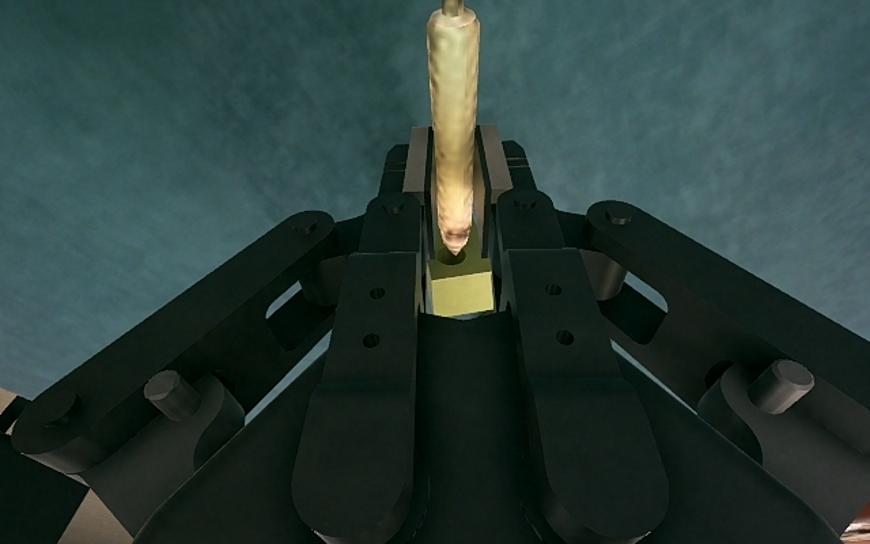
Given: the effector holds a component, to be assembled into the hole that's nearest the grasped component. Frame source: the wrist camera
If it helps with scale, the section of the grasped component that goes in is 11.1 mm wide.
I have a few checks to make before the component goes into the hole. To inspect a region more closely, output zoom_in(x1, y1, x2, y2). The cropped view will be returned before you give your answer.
zoom_in(370, 120, 530, 280)
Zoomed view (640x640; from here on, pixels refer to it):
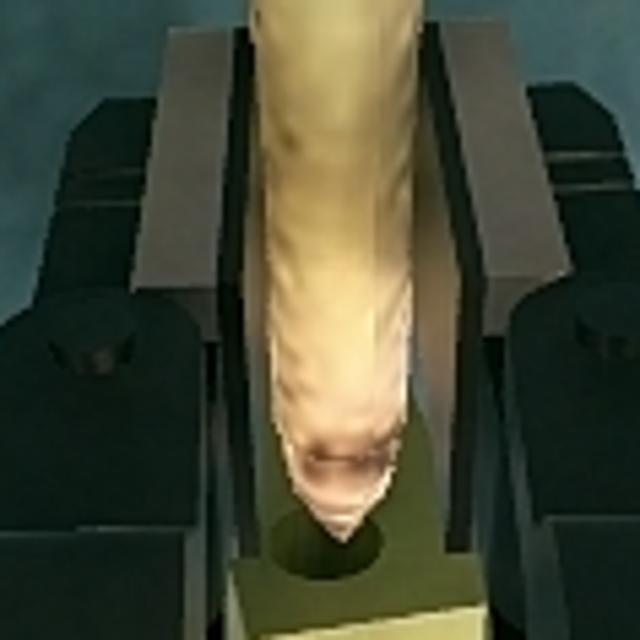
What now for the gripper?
Tilt the component's tail end 12.6° away from the viewer, pivoting on its leading end. Move the component 1.7 mm to the left and 2.3 mm away from the viewer. Then slide it straight in.
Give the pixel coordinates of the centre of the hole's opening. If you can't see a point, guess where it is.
(325, 541)
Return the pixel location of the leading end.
(340, 533)
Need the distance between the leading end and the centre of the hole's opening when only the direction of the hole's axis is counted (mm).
3.0
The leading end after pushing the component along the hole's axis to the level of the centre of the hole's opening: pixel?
(341, 555)
